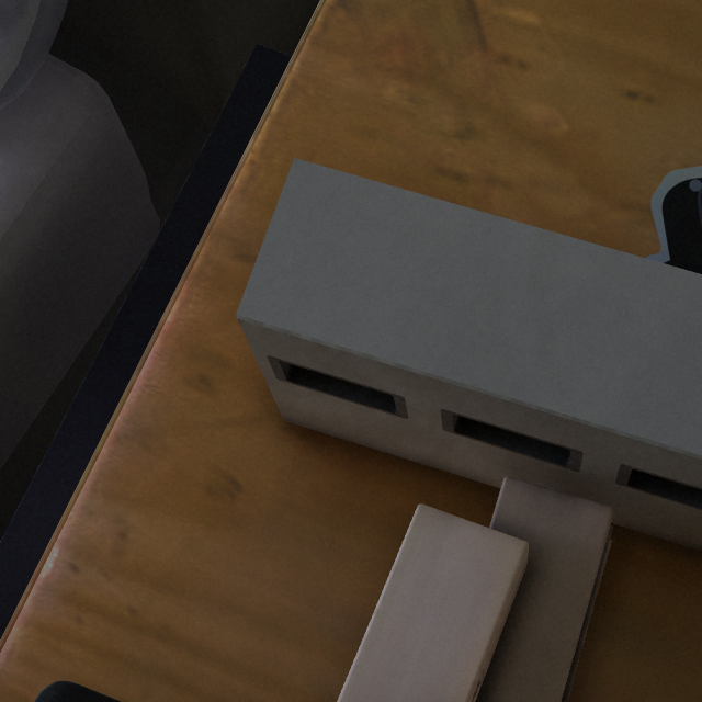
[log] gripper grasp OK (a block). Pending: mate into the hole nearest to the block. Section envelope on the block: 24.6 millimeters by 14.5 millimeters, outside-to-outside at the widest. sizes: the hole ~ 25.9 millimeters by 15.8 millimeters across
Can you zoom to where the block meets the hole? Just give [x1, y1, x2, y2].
[290, 302, 690, 702]
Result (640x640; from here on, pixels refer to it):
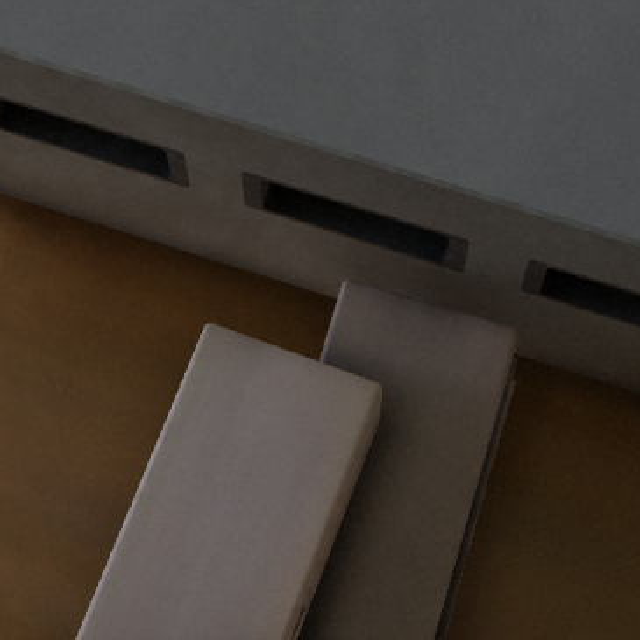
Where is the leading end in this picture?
(294,369)
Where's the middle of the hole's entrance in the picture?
(354,222)
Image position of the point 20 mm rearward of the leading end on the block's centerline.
(240,506)
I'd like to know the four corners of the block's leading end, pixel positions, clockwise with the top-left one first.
(206,319), (384,383), (381,418), (209,356)
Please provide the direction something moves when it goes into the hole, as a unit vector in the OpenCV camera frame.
[0.32, -0.91, 0.25]
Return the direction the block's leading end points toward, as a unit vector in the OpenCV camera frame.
[0.38, -0.85, 0.37]
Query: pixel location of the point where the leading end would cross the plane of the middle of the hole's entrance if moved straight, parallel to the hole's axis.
(342,220)
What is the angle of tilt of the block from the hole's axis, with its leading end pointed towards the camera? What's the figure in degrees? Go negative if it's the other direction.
-8
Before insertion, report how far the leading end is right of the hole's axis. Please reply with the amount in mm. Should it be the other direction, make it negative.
-1
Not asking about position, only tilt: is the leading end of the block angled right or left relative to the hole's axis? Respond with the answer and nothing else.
right
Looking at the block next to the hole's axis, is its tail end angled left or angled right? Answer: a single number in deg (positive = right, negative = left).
-3
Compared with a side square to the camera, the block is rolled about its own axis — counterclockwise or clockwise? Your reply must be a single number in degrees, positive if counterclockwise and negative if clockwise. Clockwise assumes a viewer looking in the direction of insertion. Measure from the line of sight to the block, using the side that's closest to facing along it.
+7
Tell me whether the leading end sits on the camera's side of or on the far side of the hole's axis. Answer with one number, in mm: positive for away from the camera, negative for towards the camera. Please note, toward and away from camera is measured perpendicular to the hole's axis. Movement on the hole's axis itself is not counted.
+1
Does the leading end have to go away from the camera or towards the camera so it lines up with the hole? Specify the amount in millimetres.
1 mm towards
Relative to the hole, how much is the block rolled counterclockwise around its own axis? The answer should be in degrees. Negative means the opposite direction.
+2
